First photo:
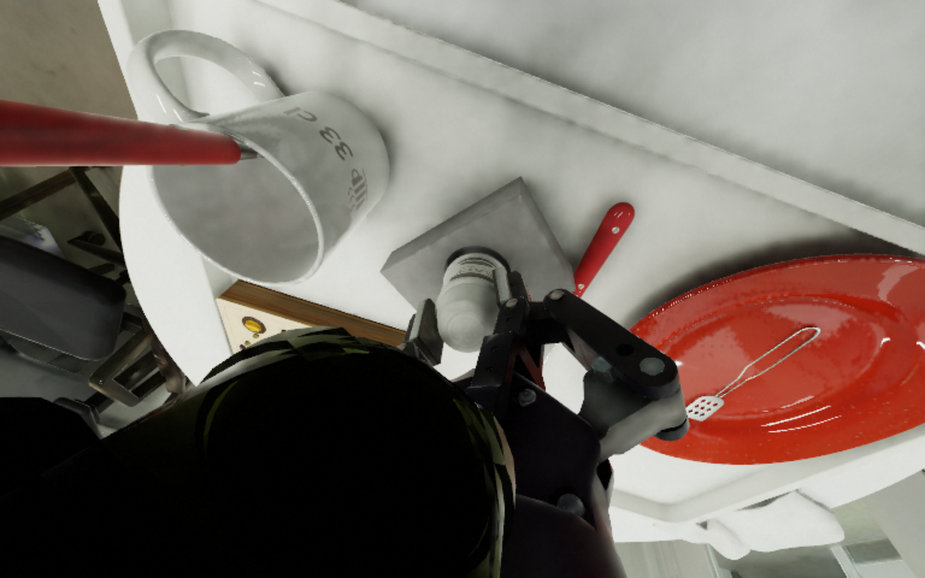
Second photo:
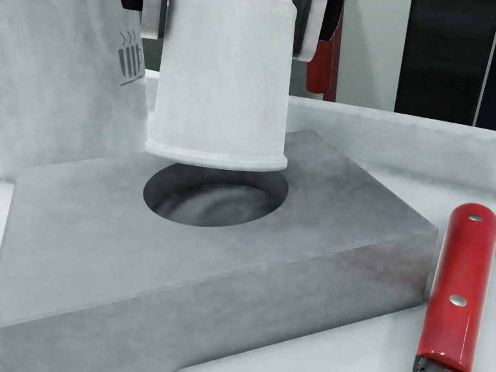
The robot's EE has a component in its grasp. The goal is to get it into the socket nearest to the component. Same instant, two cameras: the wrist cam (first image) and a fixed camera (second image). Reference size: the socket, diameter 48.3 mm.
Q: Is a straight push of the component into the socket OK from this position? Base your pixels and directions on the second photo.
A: Not yet. Tilt the component's rear end 9° left and 18° towards the camera, pivoting on its leading end. Then push it straight in.
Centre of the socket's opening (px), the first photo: (477, 274)
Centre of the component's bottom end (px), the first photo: (476, 284)
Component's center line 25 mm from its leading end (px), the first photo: (473, 297)
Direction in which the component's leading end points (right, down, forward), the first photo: [0.11, -0.33, 0.94]
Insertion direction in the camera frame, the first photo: [0.16, -0.63, 0.76]
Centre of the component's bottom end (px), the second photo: (216, 158)
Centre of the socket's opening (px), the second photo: (216, 186)
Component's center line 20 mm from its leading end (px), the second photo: (223, 95)
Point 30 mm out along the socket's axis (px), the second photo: (212, 100)
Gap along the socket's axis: 0.0107 m
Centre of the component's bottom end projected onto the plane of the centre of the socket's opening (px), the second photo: (217, 187)
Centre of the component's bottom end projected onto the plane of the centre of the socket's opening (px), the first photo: (478, 275)
